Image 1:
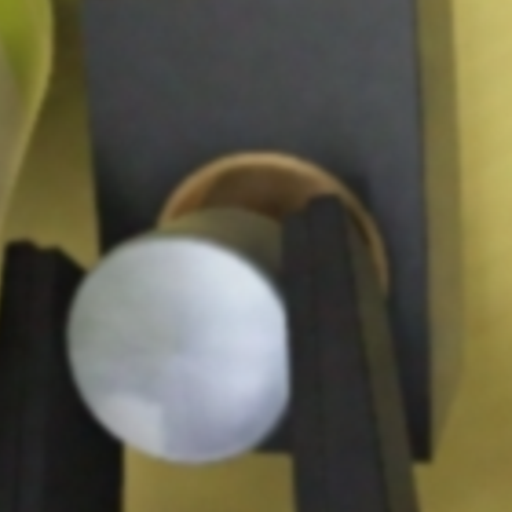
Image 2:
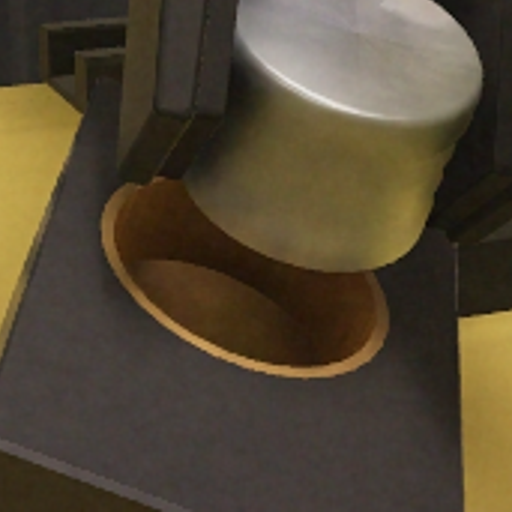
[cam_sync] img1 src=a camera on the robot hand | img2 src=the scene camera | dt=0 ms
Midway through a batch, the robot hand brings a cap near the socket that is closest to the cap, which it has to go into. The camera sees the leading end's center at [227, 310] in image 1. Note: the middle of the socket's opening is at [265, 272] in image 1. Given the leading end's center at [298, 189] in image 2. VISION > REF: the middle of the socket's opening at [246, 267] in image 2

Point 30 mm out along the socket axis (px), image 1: [187, 345]
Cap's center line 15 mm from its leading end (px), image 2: [337, 86]
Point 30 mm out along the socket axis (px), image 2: [347, 58]
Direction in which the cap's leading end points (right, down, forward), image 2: [-0.22, 0.78, 0.58]
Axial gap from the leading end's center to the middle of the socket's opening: 11.1 mm
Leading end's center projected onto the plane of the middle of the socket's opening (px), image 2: [263, 262]
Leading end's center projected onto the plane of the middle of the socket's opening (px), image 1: [253, 285]
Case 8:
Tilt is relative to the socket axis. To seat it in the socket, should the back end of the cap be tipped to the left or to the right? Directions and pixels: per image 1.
left
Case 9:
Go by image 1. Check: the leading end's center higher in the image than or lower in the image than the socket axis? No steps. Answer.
Lower
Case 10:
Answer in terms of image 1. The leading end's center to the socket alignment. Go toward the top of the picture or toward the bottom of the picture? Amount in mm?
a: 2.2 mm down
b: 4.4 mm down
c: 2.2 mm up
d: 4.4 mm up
c
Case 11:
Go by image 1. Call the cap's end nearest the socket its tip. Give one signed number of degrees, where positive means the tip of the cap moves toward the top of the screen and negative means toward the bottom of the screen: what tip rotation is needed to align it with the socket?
6
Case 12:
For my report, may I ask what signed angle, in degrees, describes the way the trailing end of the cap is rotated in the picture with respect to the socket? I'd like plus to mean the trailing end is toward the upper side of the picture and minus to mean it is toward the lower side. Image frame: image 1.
+6°
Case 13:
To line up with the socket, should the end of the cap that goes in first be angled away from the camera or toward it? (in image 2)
toward
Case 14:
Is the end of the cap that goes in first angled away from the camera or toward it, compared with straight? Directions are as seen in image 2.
away
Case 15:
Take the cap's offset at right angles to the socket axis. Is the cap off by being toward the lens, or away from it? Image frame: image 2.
Away from the lens, 2.4 mm.
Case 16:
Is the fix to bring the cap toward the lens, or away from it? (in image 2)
Toward the lens, 2.4 mm.
